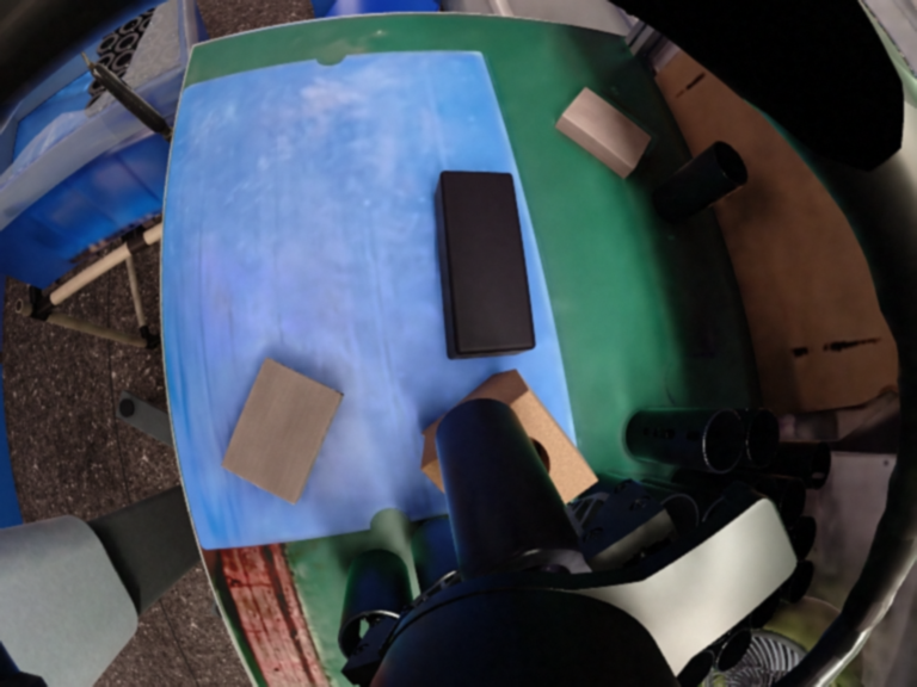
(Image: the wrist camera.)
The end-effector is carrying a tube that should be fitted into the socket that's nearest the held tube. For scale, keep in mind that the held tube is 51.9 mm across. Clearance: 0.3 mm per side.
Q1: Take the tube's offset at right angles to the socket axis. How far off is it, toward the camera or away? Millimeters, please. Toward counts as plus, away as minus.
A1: +31.8 mm
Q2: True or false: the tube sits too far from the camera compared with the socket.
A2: False
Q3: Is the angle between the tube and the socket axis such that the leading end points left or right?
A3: Left
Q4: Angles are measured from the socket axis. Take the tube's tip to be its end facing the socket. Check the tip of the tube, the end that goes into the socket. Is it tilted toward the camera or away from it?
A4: Toward the camera
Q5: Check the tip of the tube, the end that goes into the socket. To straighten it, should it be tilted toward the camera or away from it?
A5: Away from it
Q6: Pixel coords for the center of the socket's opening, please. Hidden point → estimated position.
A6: (509, 470)
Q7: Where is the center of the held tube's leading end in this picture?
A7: (478, 435)
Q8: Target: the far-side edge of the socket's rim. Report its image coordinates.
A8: (516, 503)
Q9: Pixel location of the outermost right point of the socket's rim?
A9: (549, 460)
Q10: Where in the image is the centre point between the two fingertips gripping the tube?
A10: (514, 525)
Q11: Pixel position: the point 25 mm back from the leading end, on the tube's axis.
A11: (487, 460)
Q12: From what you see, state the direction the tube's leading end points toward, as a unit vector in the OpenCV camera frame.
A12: [-0.15, -0.35, 0.92]
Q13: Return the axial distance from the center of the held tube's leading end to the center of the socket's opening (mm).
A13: 5.5 mm
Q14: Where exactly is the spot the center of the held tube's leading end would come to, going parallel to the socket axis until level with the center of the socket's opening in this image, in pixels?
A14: (477, 431)
